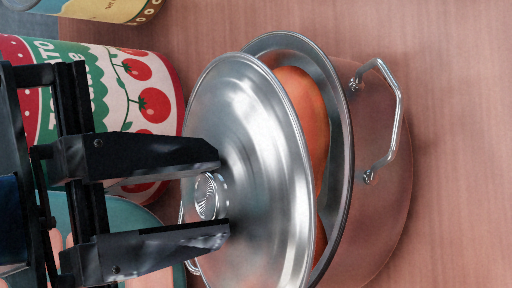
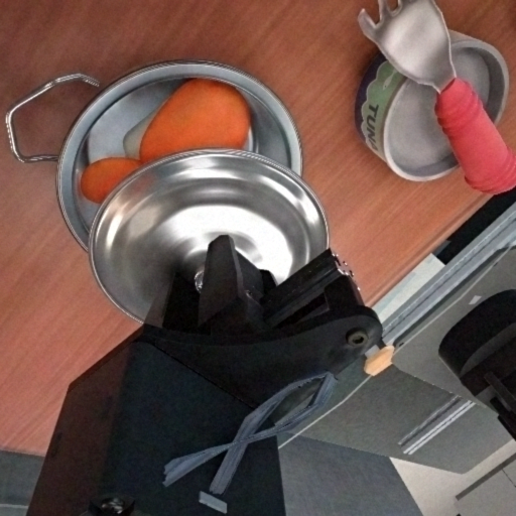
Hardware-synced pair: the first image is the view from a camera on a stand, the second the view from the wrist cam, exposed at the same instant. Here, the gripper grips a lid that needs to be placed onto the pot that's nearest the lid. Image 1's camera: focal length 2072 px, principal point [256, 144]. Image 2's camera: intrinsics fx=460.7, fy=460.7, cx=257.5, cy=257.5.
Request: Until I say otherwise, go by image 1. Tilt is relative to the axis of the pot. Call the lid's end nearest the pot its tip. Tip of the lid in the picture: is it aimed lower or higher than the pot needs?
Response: higher
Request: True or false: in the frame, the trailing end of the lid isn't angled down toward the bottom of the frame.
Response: False
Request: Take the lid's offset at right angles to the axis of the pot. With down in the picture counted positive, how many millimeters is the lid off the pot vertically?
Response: 7.4 mm
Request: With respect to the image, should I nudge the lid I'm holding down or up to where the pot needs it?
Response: up
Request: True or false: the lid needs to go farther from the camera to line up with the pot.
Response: True
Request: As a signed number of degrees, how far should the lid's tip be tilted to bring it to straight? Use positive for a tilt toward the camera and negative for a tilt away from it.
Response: -5.0°
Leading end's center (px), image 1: [250, 192]
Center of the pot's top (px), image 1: [267, 171]
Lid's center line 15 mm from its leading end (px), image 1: [210, 196]
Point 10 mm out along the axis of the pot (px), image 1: [243, 169]
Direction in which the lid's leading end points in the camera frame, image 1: [0.88, -0.09, 0.47]
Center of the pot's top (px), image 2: [190, 189]
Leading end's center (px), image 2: [213, 253]
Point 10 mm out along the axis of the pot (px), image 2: [196, 201]
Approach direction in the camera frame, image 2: [-0.33, -0.60, 0.73]
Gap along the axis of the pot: 18.6 mm
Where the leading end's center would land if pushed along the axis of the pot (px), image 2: [202, 228]
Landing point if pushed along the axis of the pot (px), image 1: [296, 195]
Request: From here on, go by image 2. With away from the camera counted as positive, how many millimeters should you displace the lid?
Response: -20.0 mm
